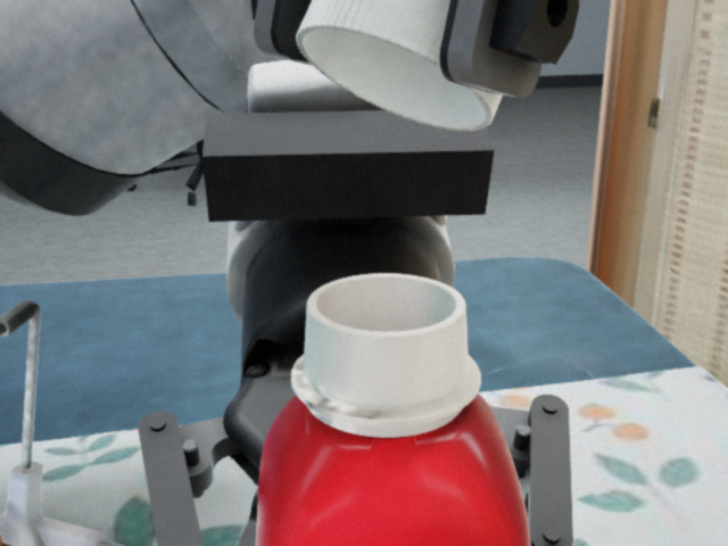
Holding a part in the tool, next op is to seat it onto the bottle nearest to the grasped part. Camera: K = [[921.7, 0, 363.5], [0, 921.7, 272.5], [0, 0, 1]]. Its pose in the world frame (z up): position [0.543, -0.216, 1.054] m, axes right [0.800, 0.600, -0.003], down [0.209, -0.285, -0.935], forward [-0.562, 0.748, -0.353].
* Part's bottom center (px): (392, 82)
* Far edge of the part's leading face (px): (375, 106)
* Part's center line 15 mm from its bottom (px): (422, 13)
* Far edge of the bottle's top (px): (386, 272)
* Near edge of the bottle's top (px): (385, 334)
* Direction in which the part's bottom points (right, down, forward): [-0.39, 0.91, -0.10]
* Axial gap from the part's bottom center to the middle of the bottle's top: 45 mm
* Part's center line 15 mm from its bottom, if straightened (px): (393, 1)
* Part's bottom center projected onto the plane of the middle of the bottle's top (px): (391, 298)
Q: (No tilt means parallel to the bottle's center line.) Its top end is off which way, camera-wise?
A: Away from the camera.
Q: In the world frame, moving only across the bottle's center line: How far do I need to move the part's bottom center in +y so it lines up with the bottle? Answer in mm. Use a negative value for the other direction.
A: -2
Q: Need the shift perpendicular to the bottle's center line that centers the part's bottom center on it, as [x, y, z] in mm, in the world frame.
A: [0.0, -1.7, 0.0]
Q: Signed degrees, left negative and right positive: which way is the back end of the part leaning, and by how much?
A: +22°
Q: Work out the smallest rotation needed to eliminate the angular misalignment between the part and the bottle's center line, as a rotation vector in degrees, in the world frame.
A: [35, -4, 0]
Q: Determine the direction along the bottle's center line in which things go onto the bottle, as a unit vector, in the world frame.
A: [0.00, 0.00, -1.00]
